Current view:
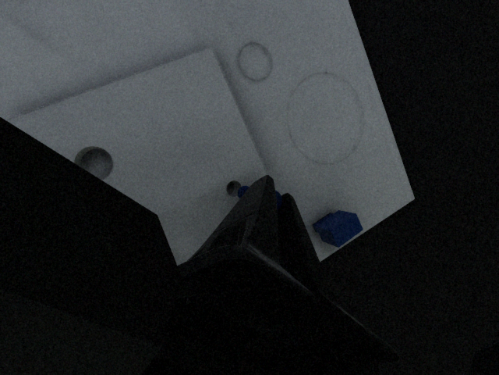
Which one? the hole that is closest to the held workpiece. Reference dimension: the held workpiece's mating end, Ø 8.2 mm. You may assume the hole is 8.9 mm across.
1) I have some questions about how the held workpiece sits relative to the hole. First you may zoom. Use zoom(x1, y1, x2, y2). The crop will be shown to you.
zoom(160, 150, 260, 250)
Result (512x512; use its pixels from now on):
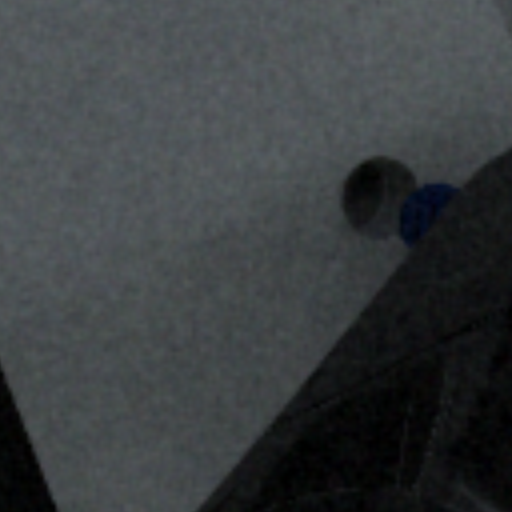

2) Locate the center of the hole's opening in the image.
x=381, y=198

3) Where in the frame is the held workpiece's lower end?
x=430, y=218

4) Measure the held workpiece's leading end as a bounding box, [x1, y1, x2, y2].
[397, 181, 461, 254]

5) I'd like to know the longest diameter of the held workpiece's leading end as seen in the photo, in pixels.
75 px

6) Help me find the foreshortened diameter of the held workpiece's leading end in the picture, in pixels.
63 px

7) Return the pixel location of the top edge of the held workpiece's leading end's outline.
x=439, y=181

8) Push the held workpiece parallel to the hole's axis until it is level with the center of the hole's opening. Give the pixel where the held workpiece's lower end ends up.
x=417, y=215

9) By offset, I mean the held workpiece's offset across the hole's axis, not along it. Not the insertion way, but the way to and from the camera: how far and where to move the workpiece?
5 mm closer to the camera

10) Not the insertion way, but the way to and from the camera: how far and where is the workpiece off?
5 mm too far from the camera

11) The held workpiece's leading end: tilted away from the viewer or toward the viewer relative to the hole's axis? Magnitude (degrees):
Can't tell exactly from this view: probably between 44° toward and 1° away. I'd look again from closer, or from another side.

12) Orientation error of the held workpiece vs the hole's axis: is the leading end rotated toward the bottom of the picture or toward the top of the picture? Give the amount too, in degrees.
Hard to tell from this view: probably between 42° up and 3° down. A closer look or another angle would help.
